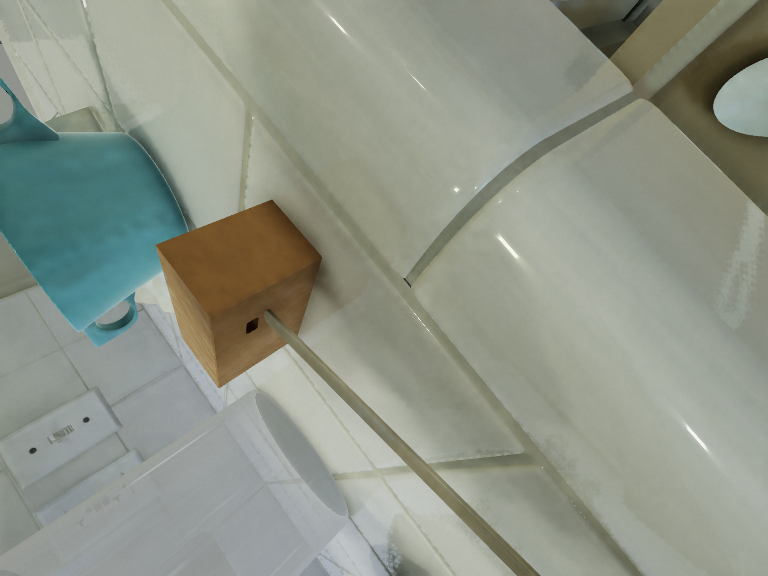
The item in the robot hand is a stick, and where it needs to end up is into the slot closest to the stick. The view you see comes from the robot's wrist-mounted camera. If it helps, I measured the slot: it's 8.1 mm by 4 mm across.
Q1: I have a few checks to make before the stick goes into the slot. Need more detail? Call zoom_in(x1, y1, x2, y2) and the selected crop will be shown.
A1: zoom_in(200, 250, 340, 390)
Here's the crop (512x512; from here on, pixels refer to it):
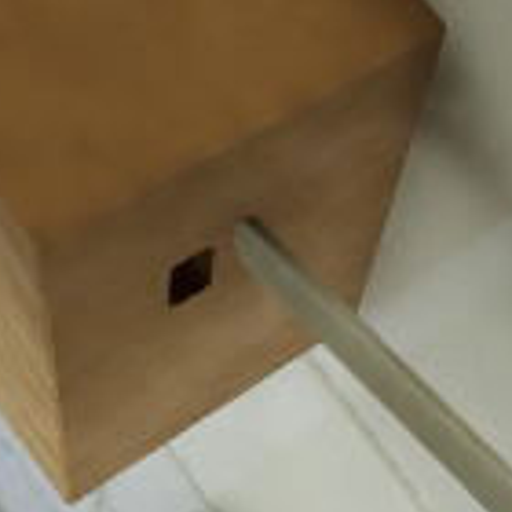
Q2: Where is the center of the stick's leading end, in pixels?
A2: x=241, y=231
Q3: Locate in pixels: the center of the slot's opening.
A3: x=191, y=277
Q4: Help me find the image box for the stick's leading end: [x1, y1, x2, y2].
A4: [233, 205, 248, 256]
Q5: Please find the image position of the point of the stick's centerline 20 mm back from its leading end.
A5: x=403, y=392
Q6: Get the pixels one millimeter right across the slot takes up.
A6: 12.8
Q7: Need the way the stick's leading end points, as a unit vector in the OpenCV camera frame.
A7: [-0.72, -0.58, 0.38]
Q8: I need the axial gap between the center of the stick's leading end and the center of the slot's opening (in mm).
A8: 0.8 mm
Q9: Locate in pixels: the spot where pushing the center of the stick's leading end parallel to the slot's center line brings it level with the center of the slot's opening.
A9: x=235, y=224
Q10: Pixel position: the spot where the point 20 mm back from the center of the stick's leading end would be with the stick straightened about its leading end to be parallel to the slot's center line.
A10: x=393, y=422
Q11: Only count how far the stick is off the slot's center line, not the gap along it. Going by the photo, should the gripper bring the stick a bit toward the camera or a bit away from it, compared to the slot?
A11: A bit away from the camera, 4.0 mm.
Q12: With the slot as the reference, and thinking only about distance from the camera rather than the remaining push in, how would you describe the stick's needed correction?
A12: Further from the camera
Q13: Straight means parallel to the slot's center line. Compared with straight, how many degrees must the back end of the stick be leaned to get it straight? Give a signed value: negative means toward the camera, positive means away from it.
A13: +12°
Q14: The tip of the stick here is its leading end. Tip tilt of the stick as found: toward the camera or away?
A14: As found, the tip is tilted 12° away from the camera.
